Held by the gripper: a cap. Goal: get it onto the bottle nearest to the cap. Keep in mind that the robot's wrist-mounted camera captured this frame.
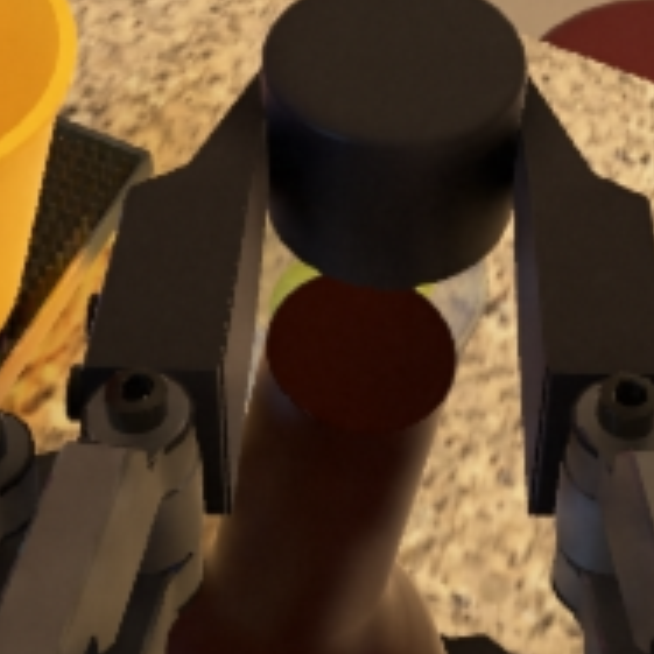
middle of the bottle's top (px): (363, 345)
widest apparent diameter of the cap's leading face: 246 px
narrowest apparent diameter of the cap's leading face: 177 px
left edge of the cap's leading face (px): (270, 175)
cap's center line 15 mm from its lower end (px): (393, 105)
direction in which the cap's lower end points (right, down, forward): [-0.06, 0.78, 0.62]
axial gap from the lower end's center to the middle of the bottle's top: 37 mm
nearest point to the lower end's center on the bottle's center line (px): (412, 174)
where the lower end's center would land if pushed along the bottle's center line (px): (342, 365)

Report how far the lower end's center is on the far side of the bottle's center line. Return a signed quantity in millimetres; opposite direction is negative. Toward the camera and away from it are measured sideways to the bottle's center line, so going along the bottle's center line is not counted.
-4

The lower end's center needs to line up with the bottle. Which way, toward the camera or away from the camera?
away
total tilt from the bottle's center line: 9.7°
